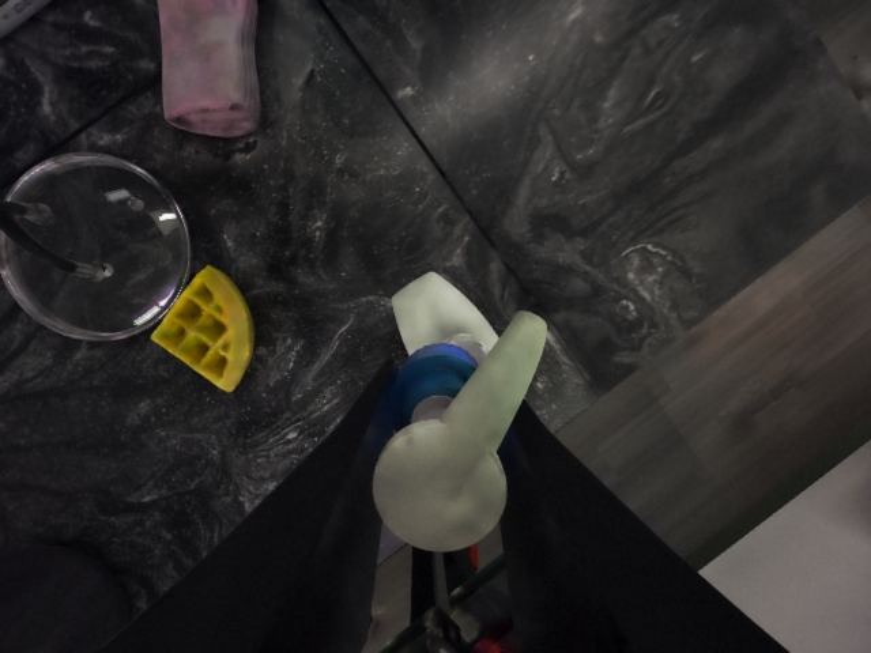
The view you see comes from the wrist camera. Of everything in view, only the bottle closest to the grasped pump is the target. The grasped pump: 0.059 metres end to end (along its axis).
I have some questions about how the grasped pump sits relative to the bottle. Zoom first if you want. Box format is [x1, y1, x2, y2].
[280, 320, 550, 590]
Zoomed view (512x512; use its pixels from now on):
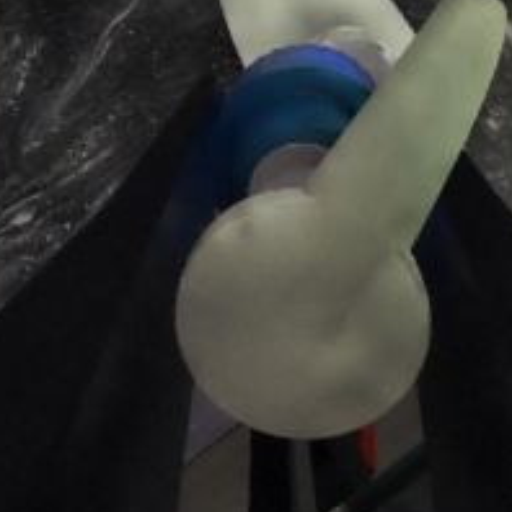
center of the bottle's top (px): [351, 83]
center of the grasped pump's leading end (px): [305, 122]
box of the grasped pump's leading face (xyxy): [223, 43, 387, 199]
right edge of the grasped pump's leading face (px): [387, 123]
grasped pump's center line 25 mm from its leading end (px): [304, 173]
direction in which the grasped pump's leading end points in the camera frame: [0.02, -0.10, 0.99]
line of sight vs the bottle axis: 13 deg
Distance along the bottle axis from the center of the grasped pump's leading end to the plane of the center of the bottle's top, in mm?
Can't tell exactly when looking along the axis: about 31 to 46 mm. A look from the side would help.
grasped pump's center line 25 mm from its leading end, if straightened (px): [316, 164]
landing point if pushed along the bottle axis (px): [296, 89]
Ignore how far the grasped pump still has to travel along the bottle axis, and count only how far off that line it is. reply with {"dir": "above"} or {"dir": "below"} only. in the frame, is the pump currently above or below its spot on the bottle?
{"dir": "below"}
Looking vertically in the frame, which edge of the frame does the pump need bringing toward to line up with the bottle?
The top edge
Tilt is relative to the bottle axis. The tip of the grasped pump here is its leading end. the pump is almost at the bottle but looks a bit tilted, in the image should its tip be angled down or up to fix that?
its tip should be angled down.
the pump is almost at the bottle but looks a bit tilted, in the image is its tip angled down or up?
its tip is angled up.
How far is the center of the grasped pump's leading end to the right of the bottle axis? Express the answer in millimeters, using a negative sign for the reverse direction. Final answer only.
-13.5
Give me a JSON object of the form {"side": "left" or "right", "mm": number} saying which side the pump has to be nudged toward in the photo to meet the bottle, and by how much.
{"side": "right", "mm": 13.5}
